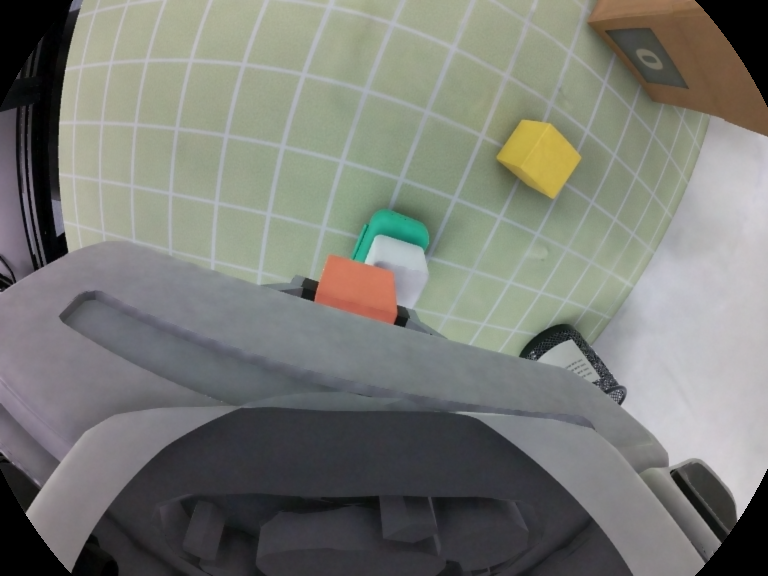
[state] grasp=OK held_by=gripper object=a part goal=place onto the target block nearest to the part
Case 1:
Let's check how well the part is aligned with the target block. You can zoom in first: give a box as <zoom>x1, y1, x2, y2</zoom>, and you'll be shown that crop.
<zoom>240, 90, 520, 370</zoom>
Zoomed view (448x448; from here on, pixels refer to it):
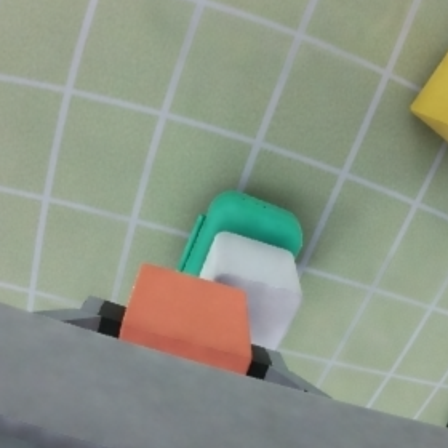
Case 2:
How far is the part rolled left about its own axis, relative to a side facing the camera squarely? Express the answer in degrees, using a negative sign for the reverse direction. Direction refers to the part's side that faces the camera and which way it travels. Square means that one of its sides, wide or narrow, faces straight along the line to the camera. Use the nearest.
-5
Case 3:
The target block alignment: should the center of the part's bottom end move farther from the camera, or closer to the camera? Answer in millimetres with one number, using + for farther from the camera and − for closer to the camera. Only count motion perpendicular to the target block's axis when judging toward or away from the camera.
6
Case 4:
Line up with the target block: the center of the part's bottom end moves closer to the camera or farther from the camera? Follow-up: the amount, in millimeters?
farther, 6 mm
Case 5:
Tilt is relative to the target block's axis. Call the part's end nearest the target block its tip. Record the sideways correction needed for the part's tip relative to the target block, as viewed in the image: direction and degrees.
Left, 5°
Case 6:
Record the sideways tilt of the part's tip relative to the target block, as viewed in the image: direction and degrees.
Right, 5°
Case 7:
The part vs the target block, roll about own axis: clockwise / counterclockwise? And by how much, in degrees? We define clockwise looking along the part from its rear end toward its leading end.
counterclockwise, 4°
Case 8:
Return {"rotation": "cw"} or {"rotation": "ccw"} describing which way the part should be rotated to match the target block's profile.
{"rotation": "cw"}
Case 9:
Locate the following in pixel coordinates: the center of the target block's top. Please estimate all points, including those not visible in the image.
(244, 321)
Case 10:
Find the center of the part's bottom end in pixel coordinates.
(182, 320)
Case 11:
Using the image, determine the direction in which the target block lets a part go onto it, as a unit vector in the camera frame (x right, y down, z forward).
[-0.09, -0.55, 0.83]
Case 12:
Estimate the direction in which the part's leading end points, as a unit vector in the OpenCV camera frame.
[0.01, -0.55, 0.84]
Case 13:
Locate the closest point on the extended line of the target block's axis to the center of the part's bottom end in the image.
(246, 328)
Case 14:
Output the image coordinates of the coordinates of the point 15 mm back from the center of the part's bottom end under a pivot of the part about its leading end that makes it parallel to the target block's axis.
(182, 347)
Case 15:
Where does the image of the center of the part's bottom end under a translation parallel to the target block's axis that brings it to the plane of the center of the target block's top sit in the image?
(182, 313)
